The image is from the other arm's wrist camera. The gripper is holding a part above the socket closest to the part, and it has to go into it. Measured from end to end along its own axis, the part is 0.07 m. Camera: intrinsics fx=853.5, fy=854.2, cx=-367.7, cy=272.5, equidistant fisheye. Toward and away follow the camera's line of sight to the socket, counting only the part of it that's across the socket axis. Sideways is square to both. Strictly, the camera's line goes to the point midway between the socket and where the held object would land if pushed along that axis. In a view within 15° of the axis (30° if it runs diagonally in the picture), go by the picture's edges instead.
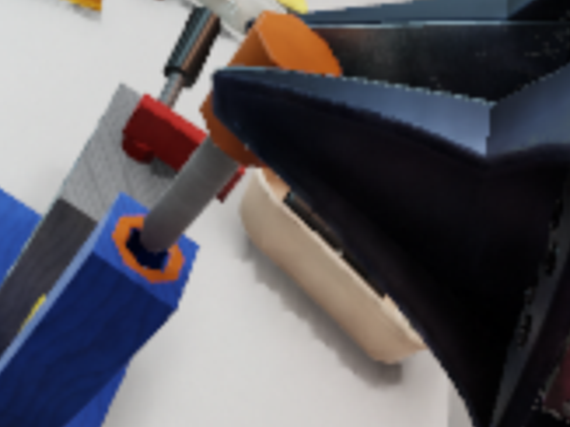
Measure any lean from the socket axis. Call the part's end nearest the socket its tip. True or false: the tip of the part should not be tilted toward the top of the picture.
True
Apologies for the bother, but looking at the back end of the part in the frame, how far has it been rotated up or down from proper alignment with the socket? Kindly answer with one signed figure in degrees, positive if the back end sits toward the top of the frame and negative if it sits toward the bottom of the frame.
-2°
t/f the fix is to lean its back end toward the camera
false
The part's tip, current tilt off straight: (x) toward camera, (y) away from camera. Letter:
y
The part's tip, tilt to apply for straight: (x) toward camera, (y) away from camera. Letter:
x
